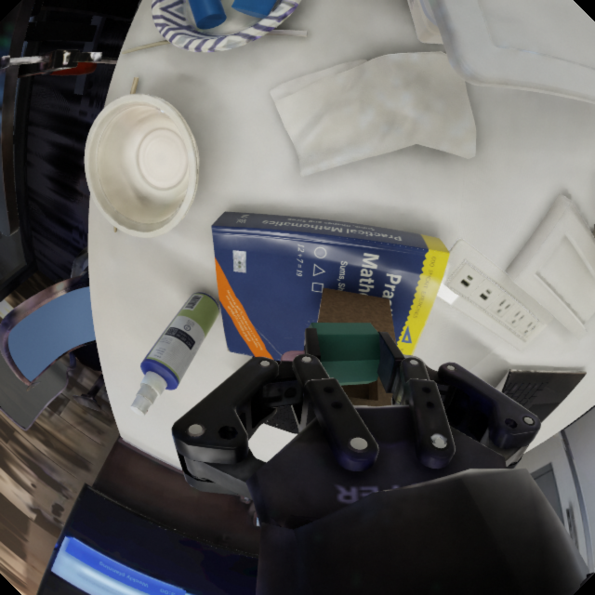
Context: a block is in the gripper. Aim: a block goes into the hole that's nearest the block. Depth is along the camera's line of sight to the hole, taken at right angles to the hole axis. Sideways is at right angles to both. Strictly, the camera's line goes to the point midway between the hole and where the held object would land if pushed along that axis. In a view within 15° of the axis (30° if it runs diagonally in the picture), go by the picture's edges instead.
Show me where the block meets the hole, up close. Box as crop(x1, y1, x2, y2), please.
crop(220, 250, 420, 450)
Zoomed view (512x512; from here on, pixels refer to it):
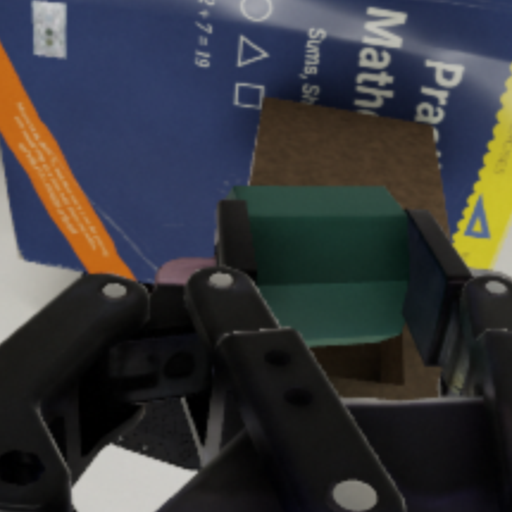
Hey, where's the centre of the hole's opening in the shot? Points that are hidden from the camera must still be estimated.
(332, 319)
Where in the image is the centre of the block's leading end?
(297, 328)
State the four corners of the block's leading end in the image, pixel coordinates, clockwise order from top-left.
(216, 309), (357, 305), (379, 345), (228, 353)
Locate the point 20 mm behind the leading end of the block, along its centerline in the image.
(309, 264)
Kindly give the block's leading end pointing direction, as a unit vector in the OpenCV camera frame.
[-0.08, 0.93, 0.35]
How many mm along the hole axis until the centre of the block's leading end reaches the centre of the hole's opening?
12 mm
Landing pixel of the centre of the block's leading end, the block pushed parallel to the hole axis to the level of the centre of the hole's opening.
(289, 353)
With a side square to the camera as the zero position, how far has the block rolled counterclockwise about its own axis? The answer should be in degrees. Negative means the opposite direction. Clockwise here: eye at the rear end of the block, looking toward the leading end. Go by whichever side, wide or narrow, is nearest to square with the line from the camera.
21
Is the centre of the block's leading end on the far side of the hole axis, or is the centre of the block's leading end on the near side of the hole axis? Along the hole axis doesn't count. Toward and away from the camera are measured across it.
near side
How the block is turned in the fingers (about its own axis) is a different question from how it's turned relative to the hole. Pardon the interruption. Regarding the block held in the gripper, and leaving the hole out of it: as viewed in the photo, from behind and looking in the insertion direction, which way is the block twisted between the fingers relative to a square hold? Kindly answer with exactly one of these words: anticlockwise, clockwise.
anticlockwise
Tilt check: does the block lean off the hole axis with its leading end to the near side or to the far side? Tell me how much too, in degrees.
near side, 15 deg
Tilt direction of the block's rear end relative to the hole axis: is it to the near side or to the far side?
far side
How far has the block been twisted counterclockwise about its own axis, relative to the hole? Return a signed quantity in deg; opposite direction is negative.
15
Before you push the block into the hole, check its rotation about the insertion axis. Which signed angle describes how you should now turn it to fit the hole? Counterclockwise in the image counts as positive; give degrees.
-15°
